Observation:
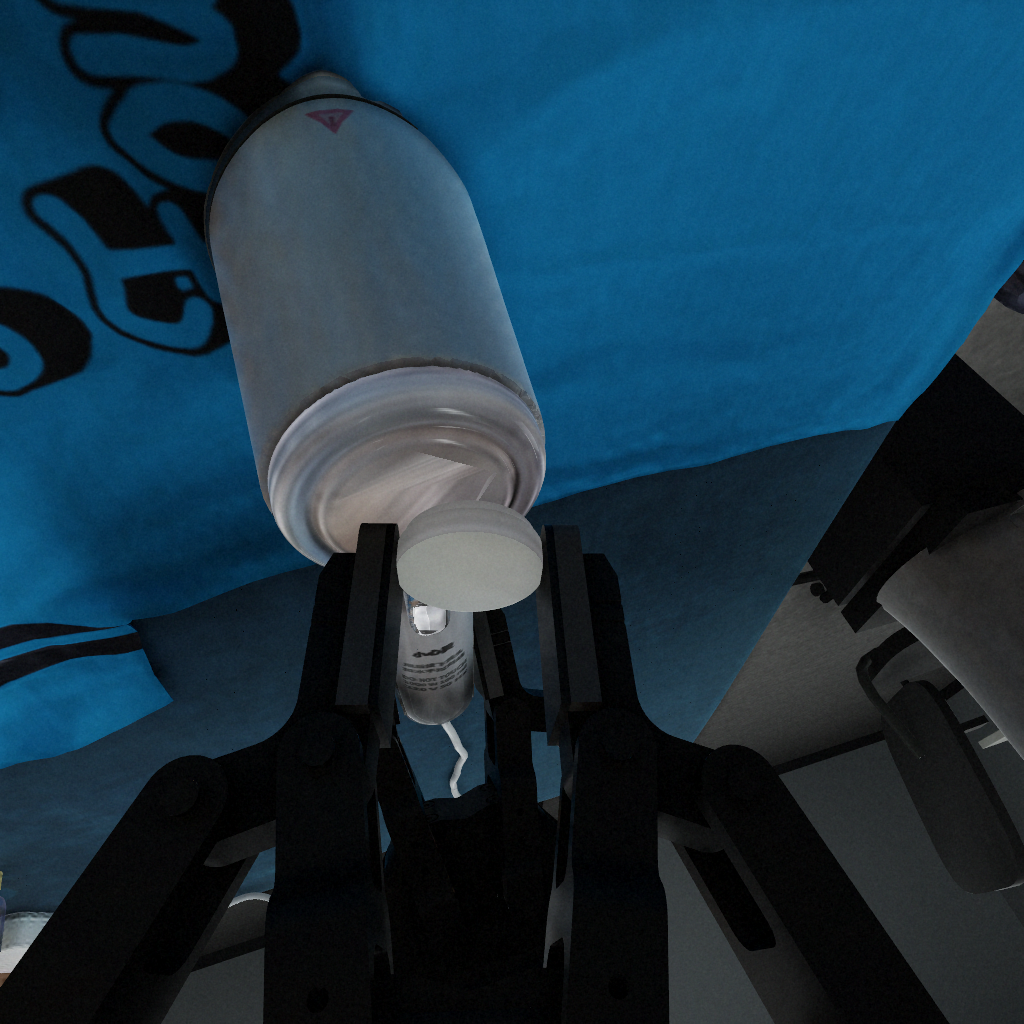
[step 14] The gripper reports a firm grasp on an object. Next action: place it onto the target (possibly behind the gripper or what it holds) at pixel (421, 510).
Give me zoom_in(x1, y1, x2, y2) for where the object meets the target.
zoom_in(250, 220, 740, 710)
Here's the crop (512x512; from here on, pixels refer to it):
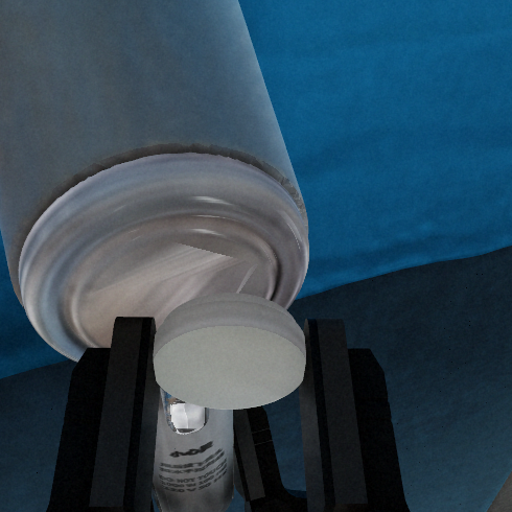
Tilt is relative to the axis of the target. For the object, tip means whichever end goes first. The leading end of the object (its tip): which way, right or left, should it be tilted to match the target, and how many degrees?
Left, 15°
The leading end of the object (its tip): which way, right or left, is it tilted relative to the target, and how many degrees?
Right, 15°
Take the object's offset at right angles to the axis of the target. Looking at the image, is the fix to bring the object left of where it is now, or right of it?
The fix is to bring it left.
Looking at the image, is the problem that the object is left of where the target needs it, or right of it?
It's right of it.
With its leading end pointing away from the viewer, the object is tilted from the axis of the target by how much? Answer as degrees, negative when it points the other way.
2
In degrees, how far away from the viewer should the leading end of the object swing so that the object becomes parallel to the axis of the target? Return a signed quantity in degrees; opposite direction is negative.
-2
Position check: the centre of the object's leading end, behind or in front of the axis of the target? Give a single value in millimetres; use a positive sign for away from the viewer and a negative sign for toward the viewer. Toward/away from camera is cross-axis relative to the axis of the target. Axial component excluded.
9
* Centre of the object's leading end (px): (230, 336)
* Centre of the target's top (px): (179, 303)
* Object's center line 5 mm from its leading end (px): (230, 357)
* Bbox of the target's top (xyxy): [72, 227, 278, 364]
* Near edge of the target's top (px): (155, 232)
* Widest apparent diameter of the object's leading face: 139 px
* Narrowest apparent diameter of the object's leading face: 81 px
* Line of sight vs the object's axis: 55°
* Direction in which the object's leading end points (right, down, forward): [-0.04, -0.79, 0.62]
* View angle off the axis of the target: 52°
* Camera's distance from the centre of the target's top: 13.1 cm
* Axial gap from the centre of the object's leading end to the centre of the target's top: 5 mm
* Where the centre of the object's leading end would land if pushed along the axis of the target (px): (224, 318)
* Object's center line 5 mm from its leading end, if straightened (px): (236, 356)
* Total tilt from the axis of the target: 15°
